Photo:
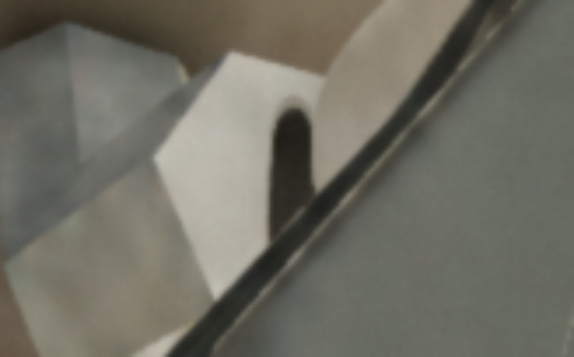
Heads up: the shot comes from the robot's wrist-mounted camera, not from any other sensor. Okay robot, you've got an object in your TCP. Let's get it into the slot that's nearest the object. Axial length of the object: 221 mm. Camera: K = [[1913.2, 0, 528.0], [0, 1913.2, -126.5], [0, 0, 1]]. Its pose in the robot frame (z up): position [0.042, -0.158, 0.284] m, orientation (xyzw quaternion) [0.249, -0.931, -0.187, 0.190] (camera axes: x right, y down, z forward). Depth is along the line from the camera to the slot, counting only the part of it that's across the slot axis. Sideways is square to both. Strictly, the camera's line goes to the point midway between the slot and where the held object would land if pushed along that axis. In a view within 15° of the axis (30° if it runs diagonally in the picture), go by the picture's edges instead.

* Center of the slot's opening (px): (292, 189)
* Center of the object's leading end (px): (320, 160)
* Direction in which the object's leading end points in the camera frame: [-0.49, 0.54, 0.69]
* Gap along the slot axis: 14 mm
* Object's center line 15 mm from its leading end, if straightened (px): (390, 114)
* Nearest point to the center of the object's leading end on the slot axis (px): (353, 151)
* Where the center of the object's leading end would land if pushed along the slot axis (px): (260, 198)

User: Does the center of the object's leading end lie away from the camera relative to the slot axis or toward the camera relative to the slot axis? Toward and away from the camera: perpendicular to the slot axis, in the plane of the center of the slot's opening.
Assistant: Toward

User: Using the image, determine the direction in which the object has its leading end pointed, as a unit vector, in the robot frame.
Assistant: [-0.12, 0.87, -0.48]

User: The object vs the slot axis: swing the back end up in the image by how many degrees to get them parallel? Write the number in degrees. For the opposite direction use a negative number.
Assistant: -8

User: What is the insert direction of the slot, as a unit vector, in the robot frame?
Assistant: [0.00, 0.84, -0.55]
